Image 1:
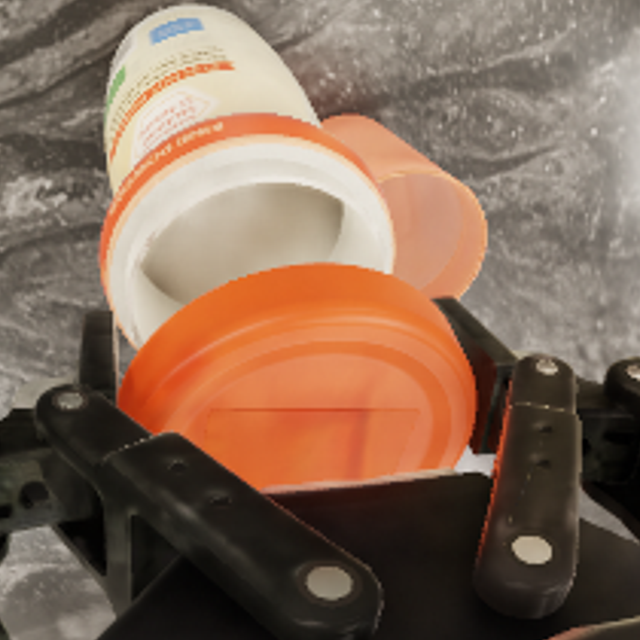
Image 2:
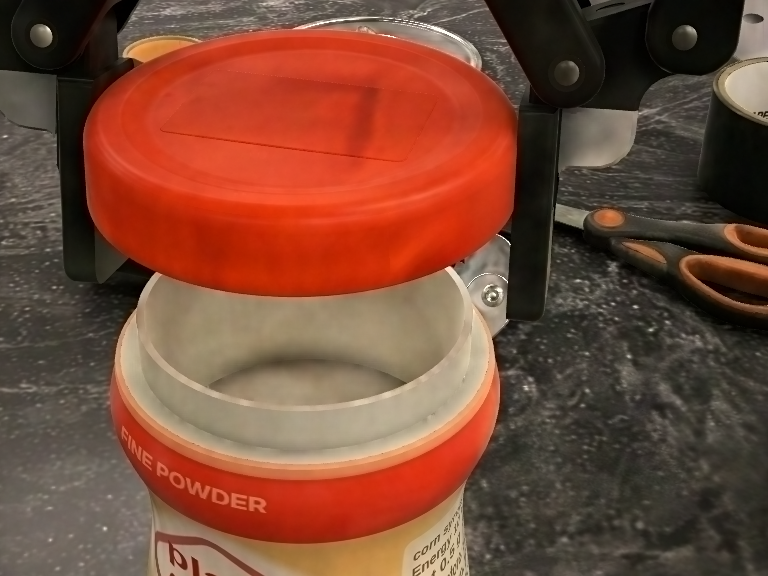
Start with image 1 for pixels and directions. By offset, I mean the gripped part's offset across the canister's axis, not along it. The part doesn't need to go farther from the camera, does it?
No, it doesn't.
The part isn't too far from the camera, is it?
Yes, it is.
